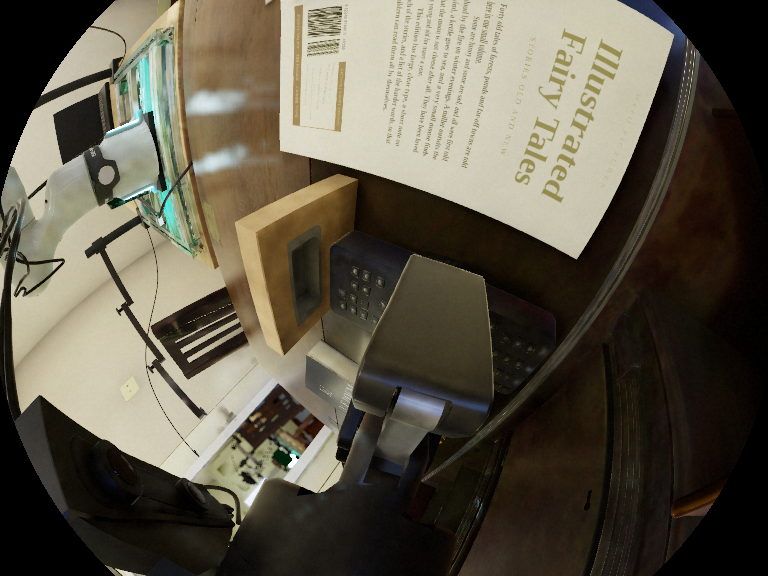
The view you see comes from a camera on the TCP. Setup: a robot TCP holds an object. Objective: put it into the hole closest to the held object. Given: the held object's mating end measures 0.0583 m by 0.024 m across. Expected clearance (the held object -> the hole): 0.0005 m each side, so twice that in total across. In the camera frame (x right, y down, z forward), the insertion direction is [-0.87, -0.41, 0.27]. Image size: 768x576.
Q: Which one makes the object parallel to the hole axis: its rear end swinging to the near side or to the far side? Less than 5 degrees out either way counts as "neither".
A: neither
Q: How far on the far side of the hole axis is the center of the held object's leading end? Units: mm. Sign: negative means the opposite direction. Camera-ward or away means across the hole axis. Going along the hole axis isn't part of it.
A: 5
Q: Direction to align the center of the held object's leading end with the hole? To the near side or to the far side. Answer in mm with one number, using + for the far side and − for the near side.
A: -5
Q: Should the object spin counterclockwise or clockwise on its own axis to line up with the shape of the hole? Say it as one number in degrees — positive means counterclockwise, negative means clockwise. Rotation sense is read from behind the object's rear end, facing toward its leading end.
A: 0.7
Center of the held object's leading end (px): [338, 271]
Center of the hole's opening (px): [307, 279]
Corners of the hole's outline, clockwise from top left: [290, 252], [318, 233], [320, 299], [298, 319]
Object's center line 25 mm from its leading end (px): [371, 286]
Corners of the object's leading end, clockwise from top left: [329, 244], [350, 229], [346, 291], [329, 309]
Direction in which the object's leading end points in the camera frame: [-0.88, -0.40, 0.27]
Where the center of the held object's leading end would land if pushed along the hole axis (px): [320, 262]
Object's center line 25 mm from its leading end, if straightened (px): [371, 287]
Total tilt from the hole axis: 1.3 degrees
